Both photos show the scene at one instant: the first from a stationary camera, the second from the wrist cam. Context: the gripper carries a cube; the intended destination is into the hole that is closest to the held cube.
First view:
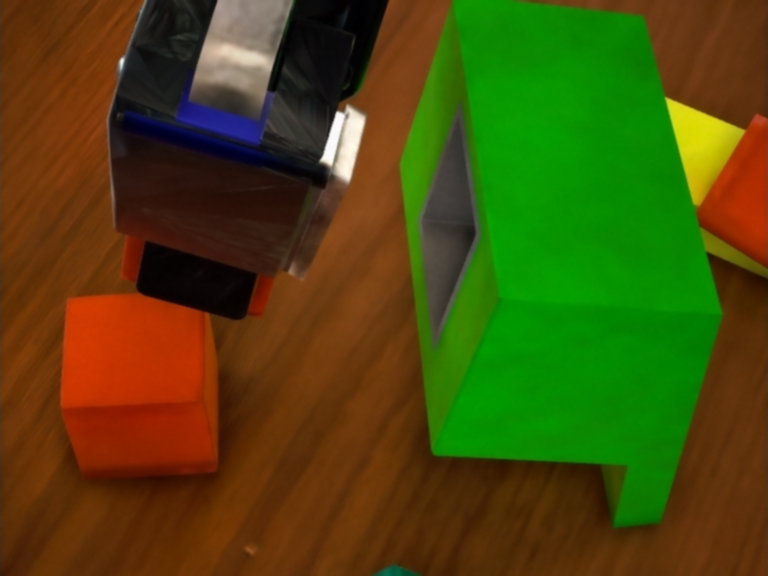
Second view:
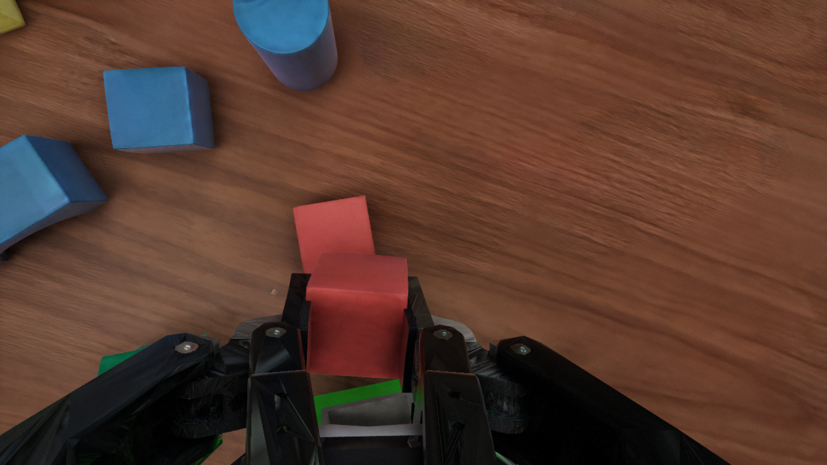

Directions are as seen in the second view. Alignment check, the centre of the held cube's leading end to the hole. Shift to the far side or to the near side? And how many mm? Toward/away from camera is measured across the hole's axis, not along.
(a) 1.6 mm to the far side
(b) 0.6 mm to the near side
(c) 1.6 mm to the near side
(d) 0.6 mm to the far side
c

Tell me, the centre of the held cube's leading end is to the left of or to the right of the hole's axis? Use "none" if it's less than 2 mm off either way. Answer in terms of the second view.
none

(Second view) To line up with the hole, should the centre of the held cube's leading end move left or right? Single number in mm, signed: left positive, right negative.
0.2

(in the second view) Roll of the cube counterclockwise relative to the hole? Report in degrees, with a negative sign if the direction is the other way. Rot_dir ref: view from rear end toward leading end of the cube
-7

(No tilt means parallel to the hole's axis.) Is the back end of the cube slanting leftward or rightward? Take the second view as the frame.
It slants rightward.

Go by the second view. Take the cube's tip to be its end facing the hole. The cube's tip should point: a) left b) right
b

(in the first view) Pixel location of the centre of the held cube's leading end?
(290, 219)

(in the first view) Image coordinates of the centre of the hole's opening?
(446, 227)

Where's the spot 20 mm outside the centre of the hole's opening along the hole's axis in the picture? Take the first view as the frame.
(346, 218)

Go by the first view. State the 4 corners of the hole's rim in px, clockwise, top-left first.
(458, 115), (476, 234), (435, 336), (421, 220)

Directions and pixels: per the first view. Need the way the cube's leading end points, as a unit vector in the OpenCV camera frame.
[0.96, 0.27, 0.09]

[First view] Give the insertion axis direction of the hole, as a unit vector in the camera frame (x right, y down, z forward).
[0.97, 0.07, 0.21]

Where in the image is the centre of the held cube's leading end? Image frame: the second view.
(355, 350)

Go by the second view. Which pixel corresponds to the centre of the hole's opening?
(370, 430)

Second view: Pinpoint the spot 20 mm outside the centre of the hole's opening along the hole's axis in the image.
(360, 381)

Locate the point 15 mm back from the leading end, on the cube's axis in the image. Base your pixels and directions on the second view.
(358, 309)

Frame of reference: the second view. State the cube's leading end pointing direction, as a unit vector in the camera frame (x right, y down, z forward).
[-0.09, 0.95, 0.31]

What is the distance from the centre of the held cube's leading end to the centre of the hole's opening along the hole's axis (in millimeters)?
30.8

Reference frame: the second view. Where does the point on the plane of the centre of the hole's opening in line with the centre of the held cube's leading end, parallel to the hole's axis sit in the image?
(370, 427)

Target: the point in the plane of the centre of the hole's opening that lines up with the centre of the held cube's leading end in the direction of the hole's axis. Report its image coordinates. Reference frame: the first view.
(444, 231)

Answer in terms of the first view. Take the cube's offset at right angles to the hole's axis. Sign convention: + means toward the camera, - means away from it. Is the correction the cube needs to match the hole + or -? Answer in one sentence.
The correction is +.

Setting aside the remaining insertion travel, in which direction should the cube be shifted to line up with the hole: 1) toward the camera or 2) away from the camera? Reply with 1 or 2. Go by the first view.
1

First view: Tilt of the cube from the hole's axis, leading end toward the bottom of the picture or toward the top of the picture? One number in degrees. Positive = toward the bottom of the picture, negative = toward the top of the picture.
11

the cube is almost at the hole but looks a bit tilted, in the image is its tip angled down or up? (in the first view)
its tip is angled down.
